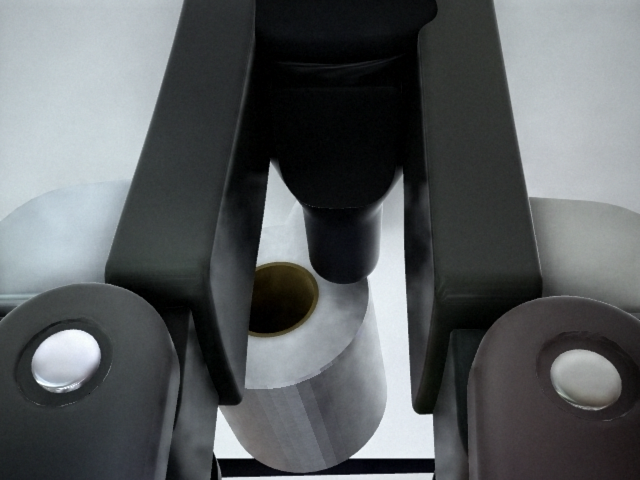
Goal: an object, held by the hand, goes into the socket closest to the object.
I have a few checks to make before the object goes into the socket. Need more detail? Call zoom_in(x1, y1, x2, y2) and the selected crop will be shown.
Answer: zoom_in(130, 30, 520, 420)
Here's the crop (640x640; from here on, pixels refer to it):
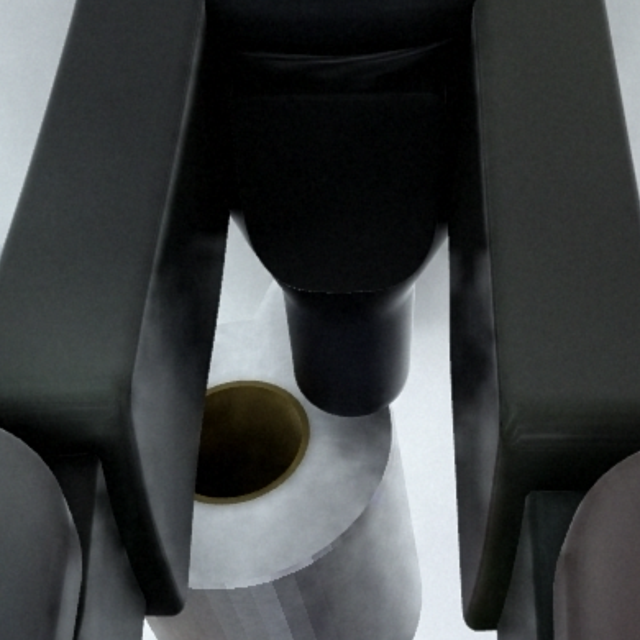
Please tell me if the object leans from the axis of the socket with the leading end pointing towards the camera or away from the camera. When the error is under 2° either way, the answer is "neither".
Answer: away
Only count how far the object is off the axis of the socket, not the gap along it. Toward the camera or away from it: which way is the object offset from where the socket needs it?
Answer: Away
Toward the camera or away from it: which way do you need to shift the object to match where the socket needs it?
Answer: Toward
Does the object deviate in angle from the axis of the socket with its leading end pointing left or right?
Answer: left
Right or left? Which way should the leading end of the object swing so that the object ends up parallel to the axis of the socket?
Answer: right
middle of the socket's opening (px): [233, 439]
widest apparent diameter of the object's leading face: 116 px
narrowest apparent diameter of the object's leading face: 100 px
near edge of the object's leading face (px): [366, 418]
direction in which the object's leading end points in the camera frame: [0.04, 0.50, 0.86]
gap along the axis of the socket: 0.3 cm
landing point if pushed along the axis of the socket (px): [355, 388]
